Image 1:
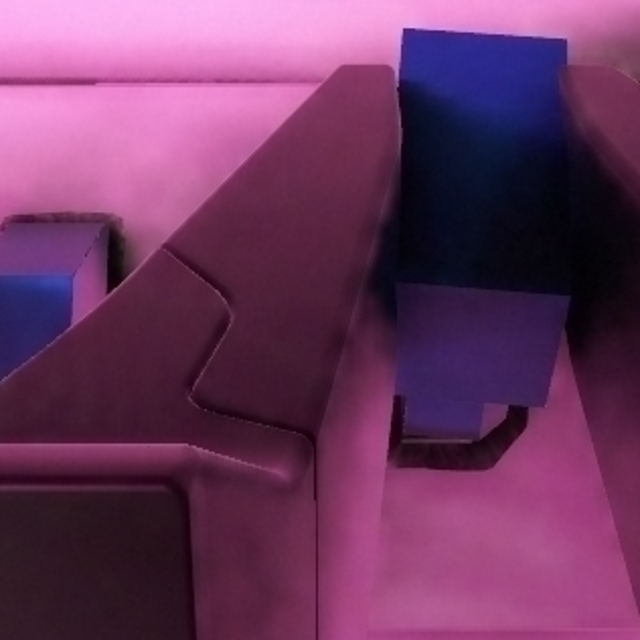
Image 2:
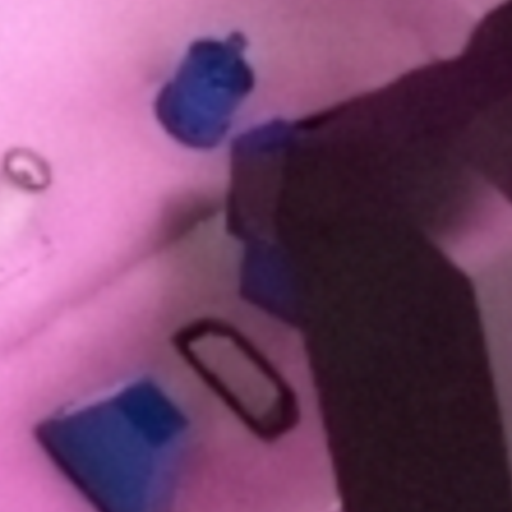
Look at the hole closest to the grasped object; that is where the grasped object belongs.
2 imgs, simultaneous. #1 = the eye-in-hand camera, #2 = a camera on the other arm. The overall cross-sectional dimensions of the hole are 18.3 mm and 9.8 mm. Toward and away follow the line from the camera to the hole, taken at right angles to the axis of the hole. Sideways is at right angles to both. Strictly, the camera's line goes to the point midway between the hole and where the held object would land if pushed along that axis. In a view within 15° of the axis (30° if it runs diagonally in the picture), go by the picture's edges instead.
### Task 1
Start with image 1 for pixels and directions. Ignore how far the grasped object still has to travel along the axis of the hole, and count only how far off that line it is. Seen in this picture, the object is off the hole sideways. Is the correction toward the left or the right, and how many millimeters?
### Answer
Toward the right, 0.8 mm
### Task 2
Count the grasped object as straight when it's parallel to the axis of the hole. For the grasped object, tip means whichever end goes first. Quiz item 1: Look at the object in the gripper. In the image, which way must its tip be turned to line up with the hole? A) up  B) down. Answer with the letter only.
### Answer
A
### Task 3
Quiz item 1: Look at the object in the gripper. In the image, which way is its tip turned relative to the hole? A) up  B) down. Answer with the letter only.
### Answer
B
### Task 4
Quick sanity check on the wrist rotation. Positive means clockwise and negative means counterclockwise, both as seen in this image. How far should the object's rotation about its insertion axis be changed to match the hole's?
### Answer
-5.4°
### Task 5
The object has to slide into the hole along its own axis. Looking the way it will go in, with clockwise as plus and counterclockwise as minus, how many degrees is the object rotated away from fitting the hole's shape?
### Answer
+5.4°
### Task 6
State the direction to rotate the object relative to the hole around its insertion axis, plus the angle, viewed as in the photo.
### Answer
counterclockwise, 5.4°
